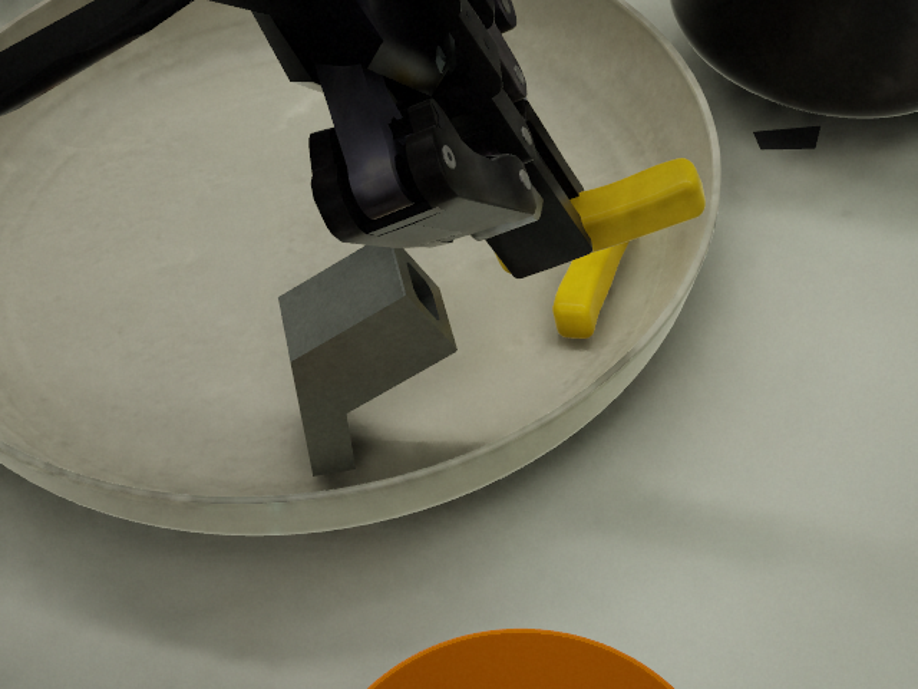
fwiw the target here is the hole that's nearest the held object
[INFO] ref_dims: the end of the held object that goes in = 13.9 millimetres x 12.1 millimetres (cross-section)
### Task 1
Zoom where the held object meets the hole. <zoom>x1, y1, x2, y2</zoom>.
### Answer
<zoom>390, 80, 740, 430</zoom>
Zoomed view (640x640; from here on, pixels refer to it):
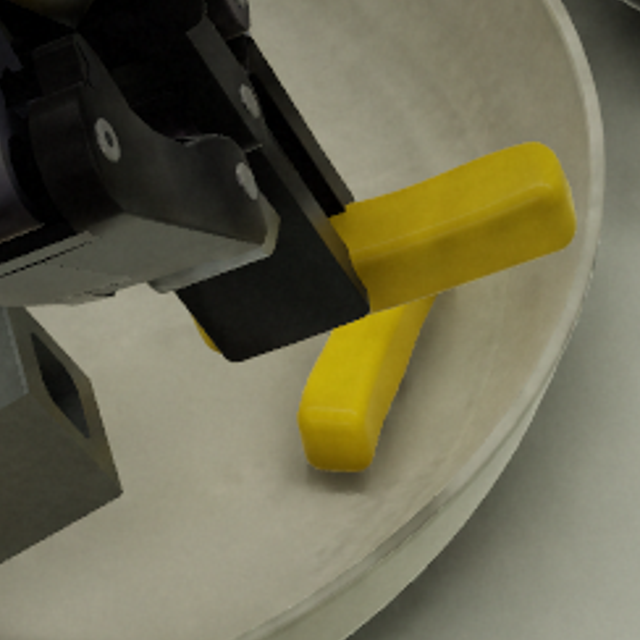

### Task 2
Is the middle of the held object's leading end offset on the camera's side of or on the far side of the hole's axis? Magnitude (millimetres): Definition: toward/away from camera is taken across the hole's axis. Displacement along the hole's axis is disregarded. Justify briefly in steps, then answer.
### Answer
Leading end at [193, 308], hole at [60, 385]
Gap along the axis ≈ 21.9 mm
Pushed straight in, it lands at [59, 386]
Its miss has a component of 1.1 px towards the camera
Scale that way ≈ 1.72 px/mm
Offset = 1.1 / 1.72 = 0.6 mm
Final answer: 0.6 mm to the camera's side

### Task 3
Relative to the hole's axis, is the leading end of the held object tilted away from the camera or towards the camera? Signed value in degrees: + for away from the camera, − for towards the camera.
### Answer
3
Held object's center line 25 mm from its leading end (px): [363, 254]
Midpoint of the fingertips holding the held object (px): [296, 285]
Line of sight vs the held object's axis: 76°
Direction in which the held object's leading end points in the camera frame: [-0.92, 0.28, 0.28]
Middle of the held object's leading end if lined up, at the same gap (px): [193, 308]
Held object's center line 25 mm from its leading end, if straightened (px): [349, 218]
